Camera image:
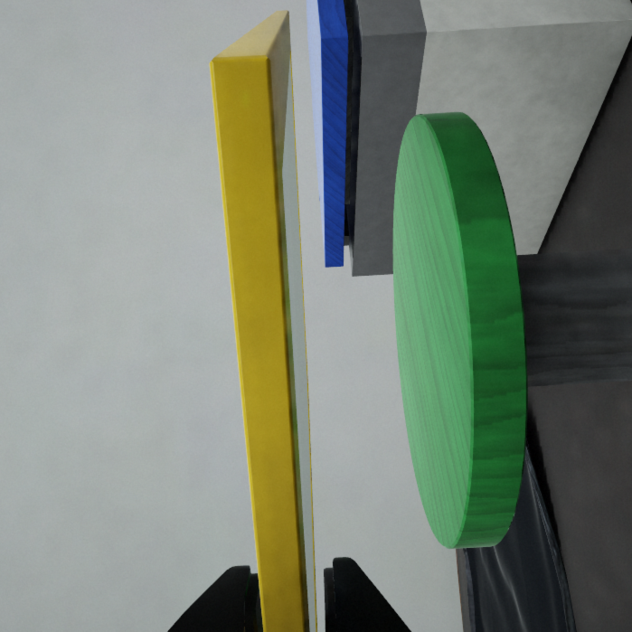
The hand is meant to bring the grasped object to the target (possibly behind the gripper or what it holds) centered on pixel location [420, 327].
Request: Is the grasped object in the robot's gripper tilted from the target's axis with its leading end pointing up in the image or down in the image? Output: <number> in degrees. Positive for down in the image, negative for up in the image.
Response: 1

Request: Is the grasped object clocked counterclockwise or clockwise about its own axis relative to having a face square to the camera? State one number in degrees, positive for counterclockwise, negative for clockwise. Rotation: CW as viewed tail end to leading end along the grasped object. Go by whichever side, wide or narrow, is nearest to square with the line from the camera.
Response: -27

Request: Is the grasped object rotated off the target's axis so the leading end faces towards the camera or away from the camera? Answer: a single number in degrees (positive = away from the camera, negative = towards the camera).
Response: 0

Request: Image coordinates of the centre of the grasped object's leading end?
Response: (302, 341)

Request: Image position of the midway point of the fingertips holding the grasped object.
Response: (297, 580)

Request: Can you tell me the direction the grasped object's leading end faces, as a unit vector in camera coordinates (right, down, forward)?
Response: [1.00, -0.05, -0.01]

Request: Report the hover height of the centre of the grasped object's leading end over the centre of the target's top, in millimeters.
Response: 21 mm

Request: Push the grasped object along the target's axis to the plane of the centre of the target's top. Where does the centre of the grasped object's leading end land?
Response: (421, 334)
